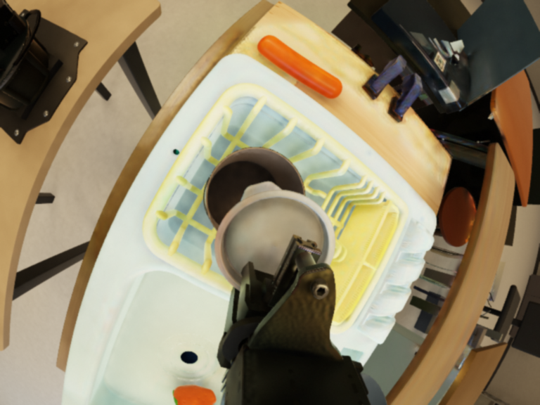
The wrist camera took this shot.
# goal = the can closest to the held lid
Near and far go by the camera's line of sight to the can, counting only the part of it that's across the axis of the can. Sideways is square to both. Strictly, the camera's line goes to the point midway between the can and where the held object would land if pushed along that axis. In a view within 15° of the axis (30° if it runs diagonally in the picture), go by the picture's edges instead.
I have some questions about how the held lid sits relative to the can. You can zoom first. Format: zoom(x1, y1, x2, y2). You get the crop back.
zoom(130, 80, 430, 380)
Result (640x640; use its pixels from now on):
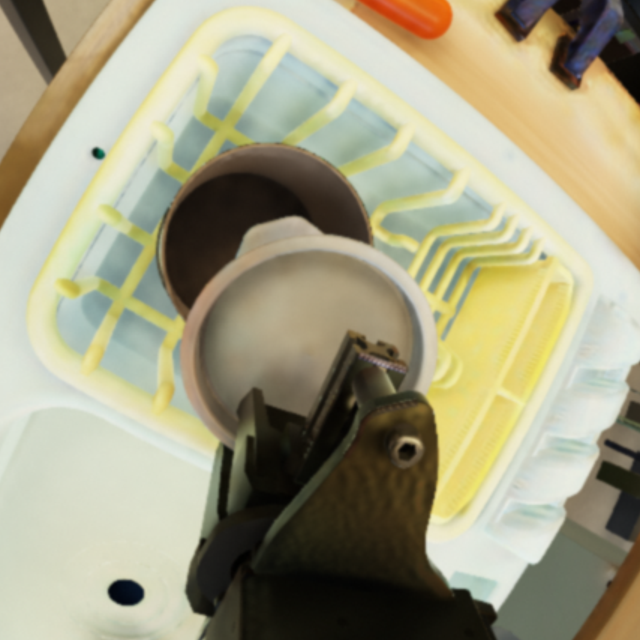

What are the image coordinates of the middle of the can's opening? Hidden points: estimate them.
(272, 252)

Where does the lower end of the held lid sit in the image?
(308, 348)

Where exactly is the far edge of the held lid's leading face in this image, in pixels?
(402, 382)

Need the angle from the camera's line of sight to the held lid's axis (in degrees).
25 degrees

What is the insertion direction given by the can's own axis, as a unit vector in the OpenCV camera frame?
[-0.28, -0.02, 0.96]

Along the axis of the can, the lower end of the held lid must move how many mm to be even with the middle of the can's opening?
Hard to tell when looking along the axis: roughly 11 to 27 mm. A look from the side would settle it.

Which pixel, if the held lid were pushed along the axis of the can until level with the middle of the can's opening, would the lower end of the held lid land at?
(293, 339)

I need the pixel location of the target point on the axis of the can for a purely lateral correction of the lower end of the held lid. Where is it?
(284, 252)

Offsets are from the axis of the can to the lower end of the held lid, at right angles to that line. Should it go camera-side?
Yes.

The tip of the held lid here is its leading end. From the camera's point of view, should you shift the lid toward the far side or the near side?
The near side

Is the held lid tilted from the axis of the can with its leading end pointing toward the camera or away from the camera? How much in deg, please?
away, 6 degrees

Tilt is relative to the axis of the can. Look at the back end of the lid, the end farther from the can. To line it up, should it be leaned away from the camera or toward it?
Away

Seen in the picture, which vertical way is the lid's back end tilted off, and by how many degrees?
Down, 17°

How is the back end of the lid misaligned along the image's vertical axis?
Tilted down

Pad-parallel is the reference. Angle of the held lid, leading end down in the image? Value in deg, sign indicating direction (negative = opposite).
-1

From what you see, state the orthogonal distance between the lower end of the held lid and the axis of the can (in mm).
26.3 mm
